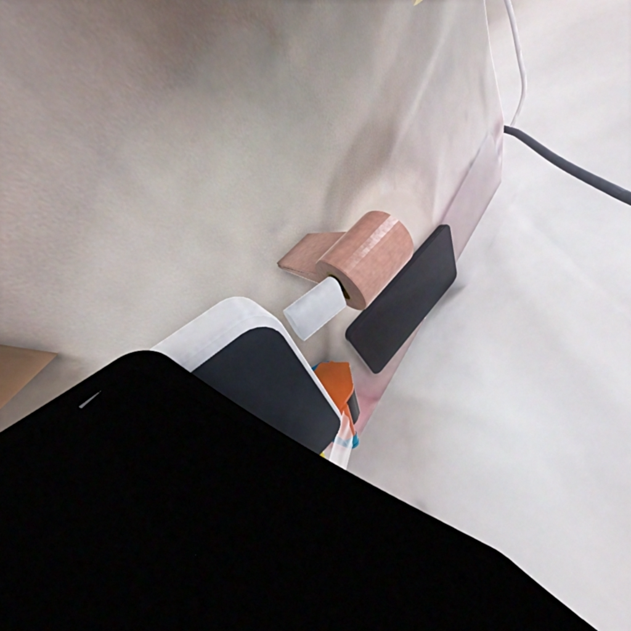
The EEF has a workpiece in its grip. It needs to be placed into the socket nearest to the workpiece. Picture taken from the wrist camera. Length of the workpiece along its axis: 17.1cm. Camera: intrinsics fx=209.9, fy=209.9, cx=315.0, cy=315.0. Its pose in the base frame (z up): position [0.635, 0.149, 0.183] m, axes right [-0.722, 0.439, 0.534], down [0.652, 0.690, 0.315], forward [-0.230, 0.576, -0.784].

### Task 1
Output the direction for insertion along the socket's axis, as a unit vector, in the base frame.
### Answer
[-1.00, -0.10, 0.00]
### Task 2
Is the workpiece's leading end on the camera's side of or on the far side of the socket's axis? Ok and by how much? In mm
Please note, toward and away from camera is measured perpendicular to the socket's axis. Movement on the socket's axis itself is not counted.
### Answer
camera's side, 7.7 mm
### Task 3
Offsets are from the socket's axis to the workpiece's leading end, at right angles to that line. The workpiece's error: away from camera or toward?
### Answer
Toward the camera.
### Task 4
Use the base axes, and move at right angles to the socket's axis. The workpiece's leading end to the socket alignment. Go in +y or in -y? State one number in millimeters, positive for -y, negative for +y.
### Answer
-4.1
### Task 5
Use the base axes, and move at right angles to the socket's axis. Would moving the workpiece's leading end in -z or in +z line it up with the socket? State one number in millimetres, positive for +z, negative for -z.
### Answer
-6.6
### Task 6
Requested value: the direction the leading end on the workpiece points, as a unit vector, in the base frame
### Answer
[-1.00, 0.08, -0.03]
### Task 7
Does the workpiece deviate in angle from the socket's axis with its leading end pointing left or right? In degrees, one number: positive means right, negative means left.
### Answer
7
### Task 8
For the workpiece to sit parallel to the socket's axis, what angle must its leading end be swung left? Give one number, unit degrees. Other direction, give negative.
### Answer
7
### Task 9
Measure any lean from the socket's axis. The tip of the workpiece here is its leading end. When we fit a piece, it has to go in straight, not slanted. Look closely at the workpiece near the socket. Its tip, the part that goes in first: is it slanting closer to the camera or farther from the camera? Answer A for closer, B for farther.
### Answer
B
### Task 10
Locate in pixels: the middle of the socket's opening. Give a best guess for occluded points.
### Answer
(339, 287)
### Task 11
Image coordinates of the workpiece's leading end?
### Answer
(337, 292)
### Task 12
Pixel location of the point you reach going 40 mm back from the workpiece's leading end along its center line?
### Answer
(252, 361)
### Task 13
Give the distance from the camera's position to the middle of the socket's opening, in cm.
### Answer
9.2 cm
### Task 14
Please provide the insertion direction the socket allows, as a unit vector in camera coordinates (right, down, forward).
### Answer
[0.68, -0.72, 0.17]
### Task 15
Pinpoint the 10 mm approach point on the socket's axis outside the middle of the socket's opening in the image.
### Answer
(323, 303)
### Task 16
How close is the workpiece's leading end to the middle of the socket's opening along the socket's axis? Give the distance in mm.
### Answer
4.9 mm
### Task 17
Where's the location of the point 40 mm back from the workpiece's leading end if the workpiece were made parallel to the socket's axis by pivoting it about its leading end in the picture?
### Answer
(263, 370)
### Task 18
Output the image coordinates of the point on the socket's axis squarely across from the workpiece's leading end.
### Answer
(331, 295)
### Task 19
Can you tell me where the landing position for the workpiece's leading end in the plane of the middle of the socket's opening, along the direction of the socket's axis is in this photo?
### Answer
(345, 283)
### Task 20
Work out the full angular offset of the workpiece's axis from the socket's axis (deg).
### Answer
10 deg
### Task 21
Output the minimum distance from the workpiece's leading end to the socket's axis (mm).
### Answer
7.7 mm
